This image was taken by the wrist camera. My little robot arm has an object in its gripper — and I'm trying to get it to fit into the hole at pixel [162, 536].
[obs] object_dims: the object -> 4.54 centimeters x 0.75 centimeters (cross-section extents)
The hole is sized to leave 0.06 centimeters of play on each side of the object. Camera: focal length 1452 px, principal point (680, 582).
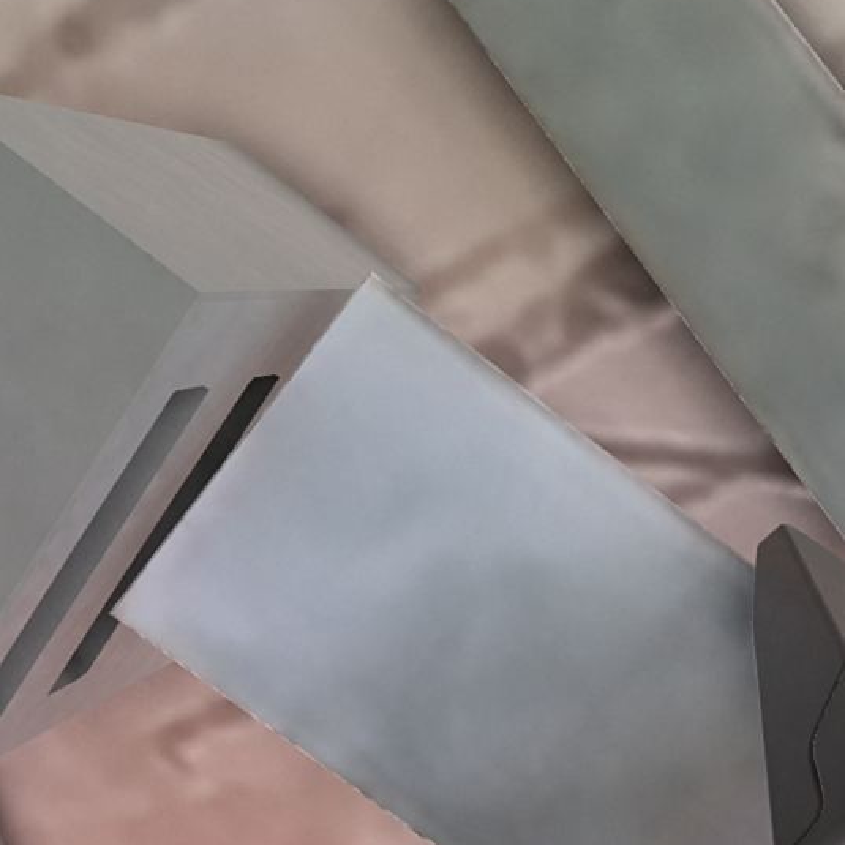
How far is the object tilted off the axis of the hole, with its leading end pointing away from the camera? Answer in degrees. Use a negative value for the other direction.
-0.7
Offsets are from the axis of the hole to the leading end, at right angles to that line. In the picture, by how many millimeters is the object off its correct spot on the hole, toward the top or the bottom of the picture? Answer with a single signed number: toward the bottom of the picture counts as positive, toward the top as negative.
-13.9 mm
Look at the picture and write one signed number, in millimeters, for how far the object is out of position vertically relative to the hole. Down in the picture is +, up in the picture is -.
-13.9 mm
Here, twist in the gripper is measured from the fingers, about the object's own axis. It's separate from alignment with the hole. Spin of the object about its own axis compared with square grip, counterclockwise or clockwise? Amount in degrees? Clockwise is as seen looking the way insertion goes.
28.1° clockwise
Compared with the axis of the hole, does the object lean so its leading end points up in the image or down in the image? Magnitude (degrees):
0.8° down
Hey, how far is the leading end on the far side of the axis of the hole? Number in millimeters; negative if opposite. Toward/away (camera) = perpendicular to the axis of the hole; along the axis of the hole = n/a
-15.8
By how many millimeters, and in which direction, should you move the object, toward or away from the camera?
15.8 mm away from the camera
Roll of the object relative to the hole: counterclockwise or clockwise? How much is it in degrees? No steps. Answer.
13.2° clockwise
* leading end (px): (245, 441)
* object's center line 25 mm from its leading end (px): (434, 580)
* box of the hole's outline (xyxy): [44, 373, 282, 697]
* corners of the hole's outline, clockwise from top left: (250, 378), (282, 373), (83, 677), (44, 697)
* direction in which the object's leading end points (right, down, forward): [-0.80, -0.59, -0.04]
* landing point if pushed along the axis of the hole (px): (209, 414)
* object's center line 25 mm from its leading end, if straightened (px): (431, 582)
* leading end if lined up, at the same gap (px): (194, 561)
